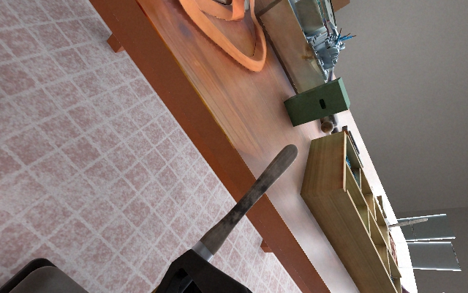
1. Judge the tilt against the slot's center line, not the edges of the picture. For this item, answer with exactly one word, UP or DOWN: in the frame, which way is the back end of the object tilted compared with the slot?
DOWN
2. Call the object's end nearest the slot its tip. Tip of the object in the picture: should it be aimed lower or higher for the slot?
lower
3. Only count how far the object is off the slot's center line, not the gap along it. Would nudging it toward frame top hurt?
Yes
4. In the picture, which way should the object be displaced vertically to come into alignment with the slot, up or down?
Down
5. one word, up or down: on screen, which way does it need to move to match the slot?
down
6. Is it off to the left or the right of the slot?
right
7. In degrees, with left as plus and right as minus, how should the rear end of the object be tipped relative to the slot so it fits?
-14°
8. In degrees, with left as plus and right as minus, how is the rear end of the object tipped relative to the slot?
+14°
